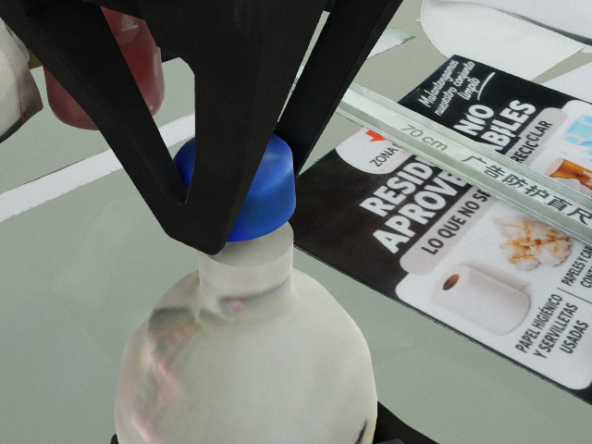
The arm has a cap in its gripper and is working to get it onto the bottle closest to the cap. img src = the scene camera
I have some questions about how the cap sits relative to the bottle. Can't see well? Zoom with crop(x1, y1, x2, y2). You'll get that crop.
crop(130, 90, 340, 300)
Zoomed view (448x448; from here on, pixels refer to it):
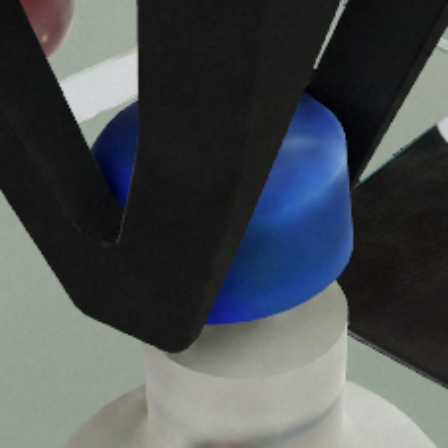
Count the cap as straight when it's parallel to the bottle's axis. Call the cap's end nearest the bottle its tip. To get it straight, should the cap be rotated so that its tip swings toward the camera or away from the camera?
Away from the camera
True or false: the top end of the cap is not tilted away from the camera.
False
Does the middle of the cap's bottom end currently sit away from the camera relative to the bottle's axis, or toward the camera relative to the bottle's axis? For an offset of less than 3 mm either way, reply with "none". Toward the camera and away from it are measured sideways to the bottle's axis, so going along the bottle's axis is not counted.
none
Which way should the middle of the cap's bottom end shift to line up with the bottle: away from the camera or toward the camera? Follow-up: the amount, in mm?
1.5 mm toward
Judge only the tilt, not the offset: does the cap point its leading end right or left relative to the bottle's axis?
Right
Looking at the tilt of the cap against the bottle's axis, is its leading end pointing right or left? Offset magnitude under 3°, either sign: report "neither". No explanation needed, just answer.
Right
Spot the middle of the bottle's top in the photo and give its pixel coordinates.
(245, 309)
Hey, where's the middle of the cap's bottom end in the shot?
(229, 248)
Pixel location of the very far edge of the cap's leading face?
(229, 182)
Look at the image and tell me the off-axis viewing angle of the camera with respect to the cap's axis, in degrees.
56
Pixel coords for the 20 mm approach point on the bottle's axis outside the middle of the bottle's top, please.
(242, 167)
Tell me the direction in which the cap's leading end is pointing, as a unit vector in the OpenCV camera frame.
[0.06, 0.80, 0.59]
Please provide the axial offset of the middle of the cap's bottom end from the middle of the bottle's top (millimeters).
7.9
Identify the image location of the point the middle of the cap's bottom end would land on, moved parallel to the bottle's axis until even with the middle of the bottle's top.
(231, 301)
